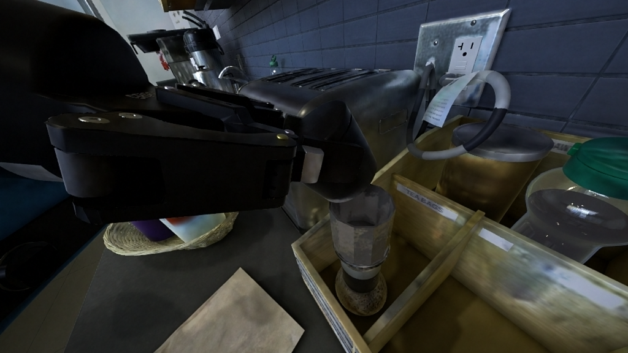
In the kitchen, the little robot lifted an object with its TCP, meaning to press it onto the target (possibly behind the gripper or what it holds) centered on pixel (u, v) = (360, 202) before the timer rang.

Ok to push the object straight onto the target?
Not yet. Swing the object's top 29 deg to the right and 10 deg further from the camera, pivoting on its leading end. Shift the object 9.6 mm to the right and 16.3 mm nearer to the camera. Then guide it straight on.

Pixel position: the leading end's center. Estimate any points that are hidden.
[347, 176]

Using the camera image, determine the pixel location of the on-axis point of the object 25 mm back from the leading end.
[330, 156]

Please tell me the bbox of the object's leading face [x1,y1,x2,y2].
[322, 152, 377, 203]

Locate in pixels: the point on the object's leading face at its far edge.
[345, 156]

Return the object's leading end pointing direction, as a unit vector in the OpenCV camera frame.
[0.62, 0.59, 0.52]

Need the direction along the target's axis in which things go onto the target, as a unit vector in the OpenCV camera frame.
[0.14, 0.80, 0.58]

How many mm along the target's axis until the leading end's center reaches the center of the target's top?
12.5 mm

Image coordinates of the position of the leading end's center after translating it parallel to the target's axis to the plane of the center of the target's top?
[348, 188]

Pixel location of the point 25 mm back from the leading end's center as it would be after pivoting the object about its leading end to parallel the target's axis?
[346, 148]
